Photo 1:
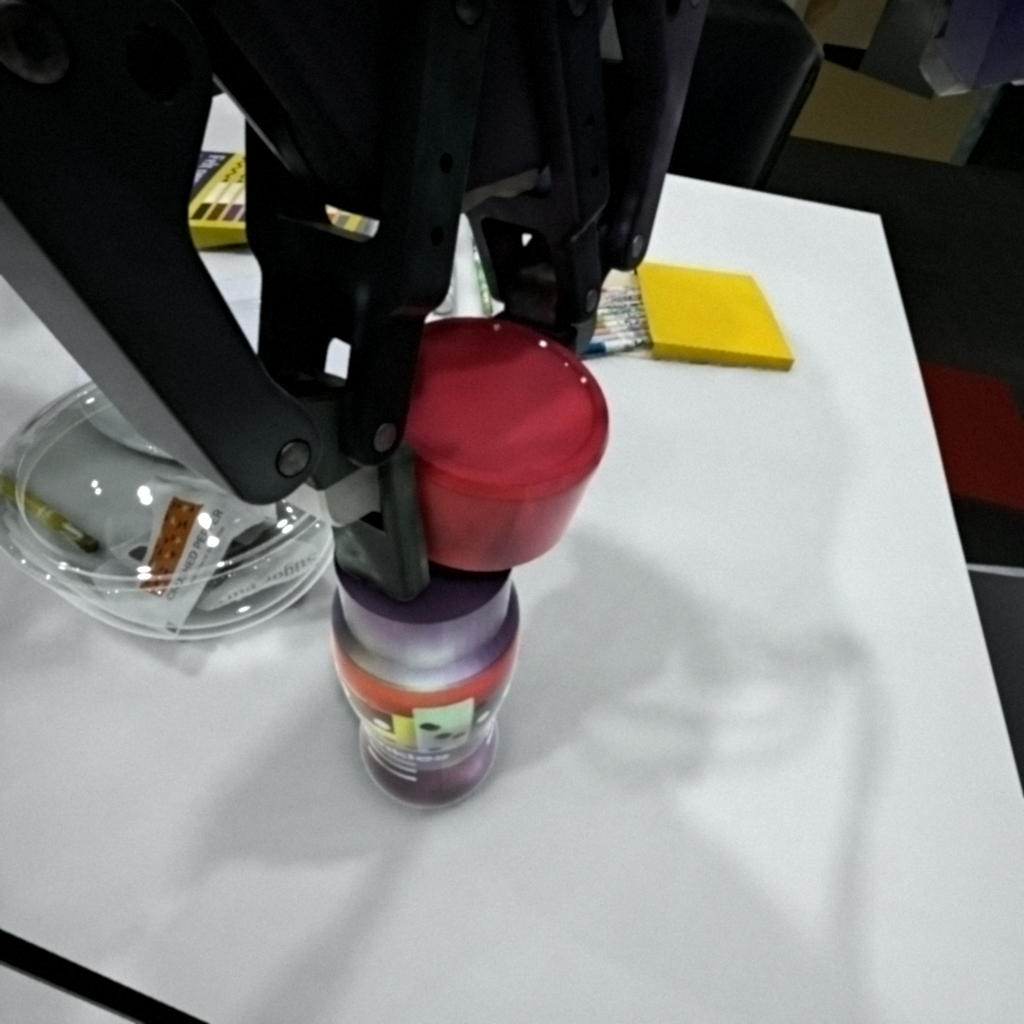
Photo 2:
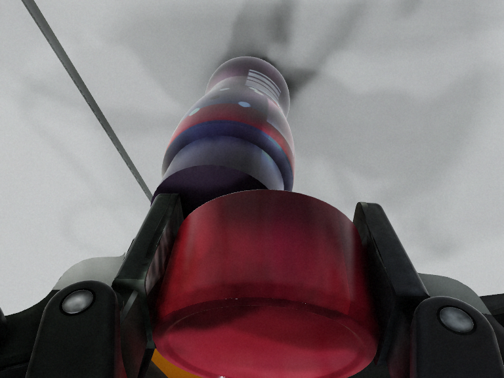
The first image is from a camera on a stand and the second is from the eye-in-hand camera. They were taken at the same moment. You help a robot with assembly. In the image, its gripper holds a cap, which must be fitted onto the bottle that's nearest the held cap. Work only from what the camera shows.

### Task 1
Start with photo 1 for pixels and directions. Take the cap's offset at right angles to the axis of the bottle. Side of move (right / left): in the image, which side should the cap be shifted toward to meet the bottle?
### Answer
Left
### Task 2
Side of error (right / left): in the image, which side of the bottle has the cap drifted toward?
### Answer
Right
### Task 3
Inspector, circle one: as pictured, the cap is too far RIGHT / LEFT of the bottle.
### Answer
Right
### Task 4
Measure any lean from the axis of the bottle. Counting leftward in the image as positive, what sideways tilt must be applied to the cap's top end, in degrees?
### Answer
7°
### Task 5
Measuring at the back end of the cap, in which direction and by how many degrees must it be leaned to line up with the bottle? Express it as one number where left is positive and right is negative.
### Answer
+7°
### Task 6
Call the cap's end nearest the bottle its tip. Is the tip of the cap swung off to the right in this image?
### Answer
No.
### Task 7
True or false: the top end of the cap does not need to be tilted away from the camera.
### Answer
False
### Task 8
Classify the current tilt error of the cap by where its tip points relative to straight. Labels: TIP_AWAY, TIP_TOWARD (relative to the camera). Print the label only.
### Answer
TIP_AWAY
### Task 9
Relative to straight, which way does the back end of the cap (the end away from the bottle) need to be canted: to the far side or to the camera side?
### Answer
Far side
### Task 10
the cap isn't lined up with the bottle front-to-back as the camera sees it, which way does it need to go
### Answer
forward, toward the camera
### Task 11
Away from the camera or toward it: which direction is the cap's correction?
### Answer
Toward the camera.
